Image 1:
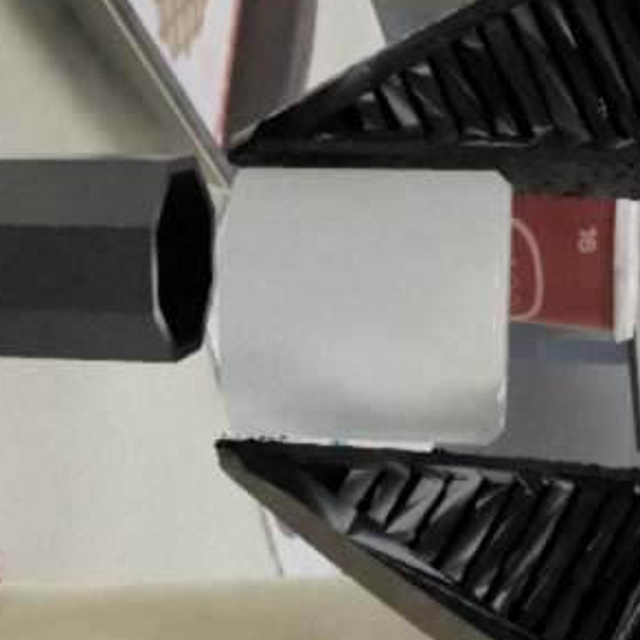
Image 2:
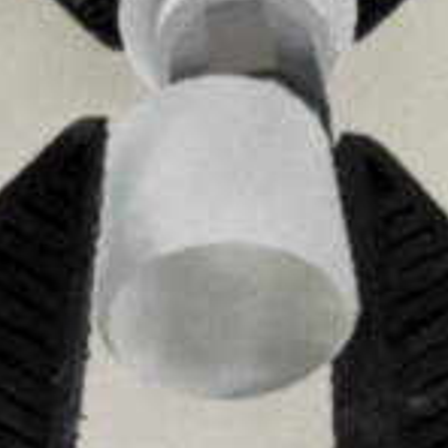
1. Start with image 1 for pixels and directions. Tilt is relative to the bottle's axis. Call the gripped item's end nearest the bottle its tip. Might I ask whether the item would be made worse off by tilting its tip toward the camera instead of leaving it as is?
Yes
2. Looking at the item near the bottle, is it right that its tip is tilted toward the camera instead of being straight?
Yes
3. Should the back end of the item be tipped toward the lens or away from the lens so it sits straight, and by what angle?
Toward the lens, 6°
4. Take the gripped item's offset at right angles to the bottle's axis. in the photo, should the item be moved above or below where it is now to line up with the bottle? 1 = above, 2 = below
1
